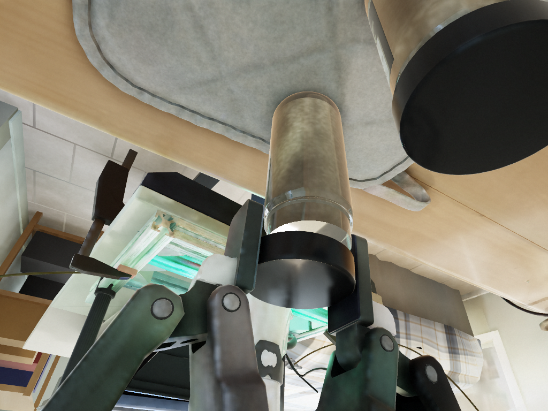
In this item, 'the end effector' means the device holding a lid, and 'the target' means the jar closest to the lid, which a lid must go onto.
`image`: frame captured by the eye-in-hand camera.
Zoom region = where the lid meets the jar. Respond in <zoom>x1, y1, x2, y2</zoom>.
<zoom>200, 180, 380, 360</zoom>
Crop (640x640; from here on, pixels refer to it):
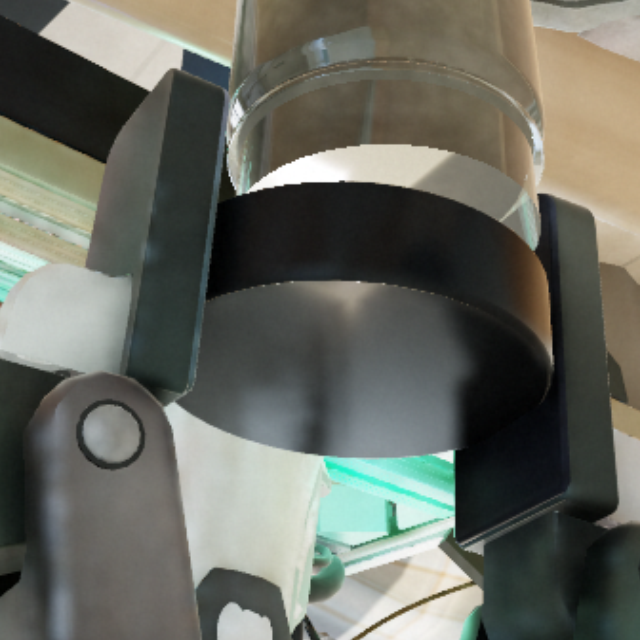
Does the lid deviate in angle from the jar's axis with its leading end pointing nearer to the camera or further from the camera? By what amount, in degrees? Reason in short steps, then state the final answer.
If it were straight, the lid would be seen about 60° from end-on
It's seen about 60° from end-on
Its back end leans 60 - 60 = 0°
Final answer: 0°
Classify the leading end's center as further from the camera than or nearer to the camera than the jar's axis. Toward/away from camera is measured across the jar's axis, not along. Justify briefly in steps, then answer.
Leading end at [349, 290], jar at [384, 235]
Gap along the axis ≈ 7.9 mm
Pushed straight on, it lands at [350, 231]
Its miss has a component of 3.5 px nearer to the camera
Scale that way ≈ 4.6 px/mm
Offset = 3.5 / 4.6 = 0.8 mm
Final answer: nearer
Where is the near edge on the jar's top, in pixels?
[386, 143]
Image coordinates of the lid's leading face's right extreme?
[546, 297]
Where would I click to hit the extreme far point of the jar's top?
[383, 309]
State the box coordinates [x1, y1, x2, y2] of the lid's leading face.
[158, 179, 548, 378]
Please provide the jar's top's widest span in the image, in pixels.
305 px
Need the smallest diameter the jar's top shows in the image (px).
163 px
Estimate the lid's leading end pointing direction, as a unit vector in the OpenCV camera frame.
[0.08, -0.77, 0.64]
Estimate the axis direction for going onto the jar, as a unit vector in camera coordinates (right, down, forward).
[0.05, -0.77, 0.63]
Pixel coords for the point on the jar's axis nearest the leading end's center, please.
[385, 294]
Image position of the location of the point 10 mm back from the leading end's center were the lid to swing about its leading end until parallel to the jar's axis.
[349, 373]
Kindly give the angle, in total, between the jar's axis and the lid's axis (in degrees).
2°
